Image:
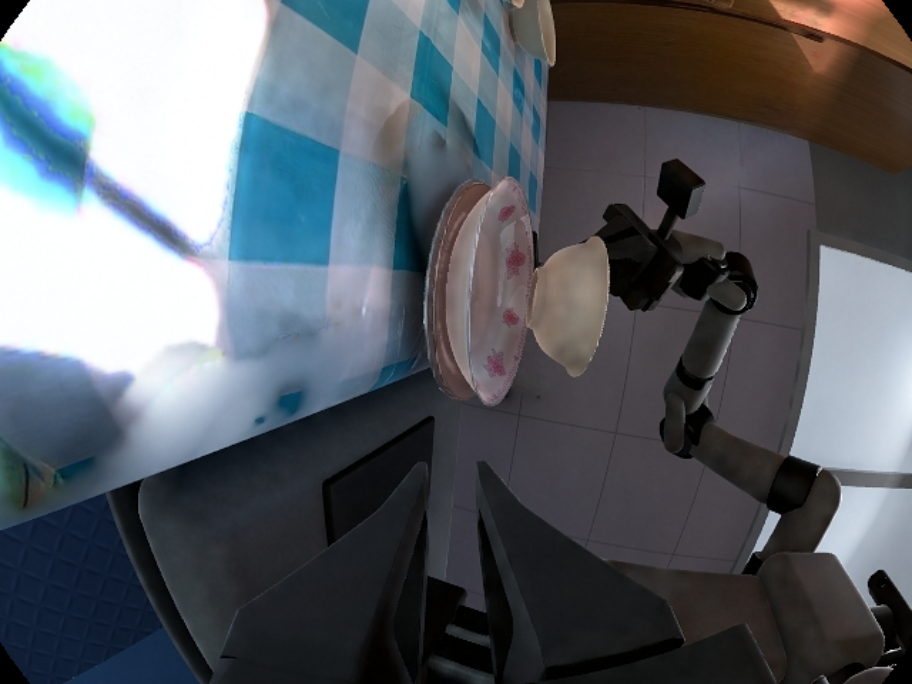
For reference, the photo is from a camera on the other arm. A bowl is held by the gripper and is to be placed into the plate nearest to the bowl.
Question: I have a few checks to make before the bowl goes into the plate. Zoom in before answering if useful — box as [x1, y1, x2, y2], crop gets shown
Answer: [400, 70, 760, 430]
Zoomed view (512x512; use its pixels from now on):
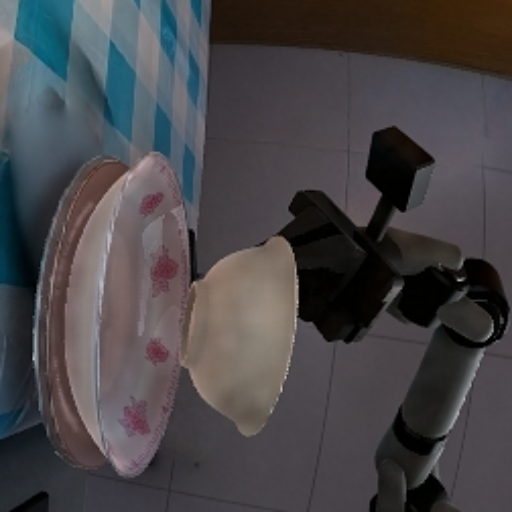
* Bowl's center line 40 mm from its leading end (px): (256, 334)
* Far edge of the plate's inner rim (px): (186, 318)
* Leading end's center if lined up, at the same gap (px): (185, 317)
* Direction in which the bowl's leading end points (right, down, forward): [-0.99, -0.15, 0.05]
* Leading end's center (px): (187, 323)
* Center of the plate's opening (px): (155, 314)

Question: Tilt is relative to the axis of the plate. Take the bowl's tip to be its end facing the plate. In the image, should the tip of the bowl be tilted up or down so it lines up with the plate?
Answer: down

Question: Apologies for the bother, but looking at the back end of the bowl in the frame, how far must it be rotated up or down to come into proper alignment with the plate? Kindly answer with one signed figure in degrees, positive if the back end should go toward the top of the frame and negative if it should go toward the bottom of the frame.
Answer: +3°
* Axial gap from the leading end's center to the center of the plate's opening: 17 mm

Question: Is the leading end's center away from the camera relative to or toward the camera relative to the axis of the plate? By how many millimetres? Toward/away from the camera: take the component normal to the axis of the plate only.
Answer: Can't tell exactly from this view: probably between 2 mm away and 21 mm away. A closer look or another angle would help.

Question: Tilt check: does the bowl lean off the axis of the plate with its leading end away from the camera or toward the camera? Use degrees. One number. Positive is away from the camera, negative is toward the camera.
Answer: -19

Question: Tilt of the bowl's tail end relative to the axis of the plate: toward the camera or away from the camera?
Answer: Away
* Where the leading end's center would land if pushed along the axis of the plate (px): (159, 320)
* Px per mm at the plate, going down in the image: 1.8
